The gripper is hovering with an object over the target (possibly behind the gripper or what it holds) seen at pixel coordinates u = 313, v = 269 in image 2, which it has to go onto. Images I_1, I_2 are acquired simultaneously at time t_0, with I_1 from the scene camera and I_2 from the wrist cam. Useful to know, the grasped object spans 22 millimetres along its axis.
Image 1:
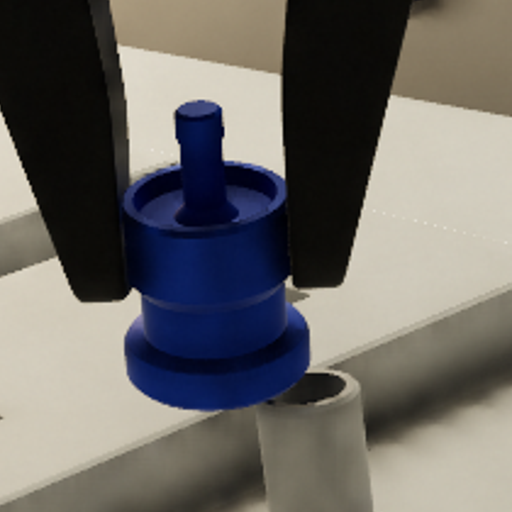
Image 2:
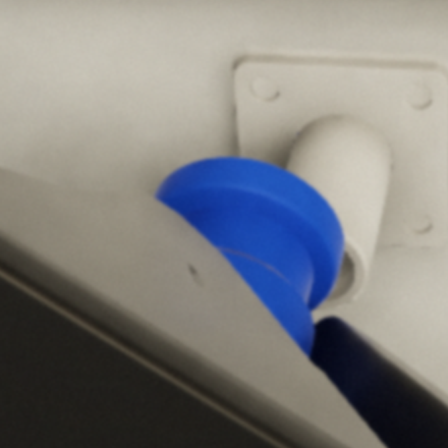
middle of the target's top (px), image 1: [306, 388]
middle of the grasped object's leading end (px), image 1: [218, 367]
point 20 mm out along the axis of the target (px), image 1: [275, 143]
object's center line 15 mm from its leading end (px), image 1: [204, 194]
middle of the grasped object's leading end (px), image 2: [247, 227]
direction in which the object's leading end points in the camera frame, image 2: [0.23, -0.66, 0.71]
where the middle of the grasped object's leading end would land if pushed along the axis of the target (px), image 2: [252, 210]
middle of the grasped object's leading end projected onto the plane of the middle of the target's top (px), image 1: [222, 391]

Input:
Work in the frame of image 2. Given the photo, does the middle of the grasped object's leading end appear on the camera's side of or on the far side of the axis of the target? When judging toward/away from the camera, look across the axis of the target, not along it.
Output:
camera's side

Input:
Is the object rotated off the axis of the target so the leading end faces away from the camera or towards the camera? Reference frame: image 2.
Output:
towards

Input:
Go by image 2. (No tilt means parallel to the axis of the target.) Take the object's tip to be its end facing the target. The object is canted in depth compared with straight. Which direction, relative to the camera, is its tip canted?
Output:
Toward the camera
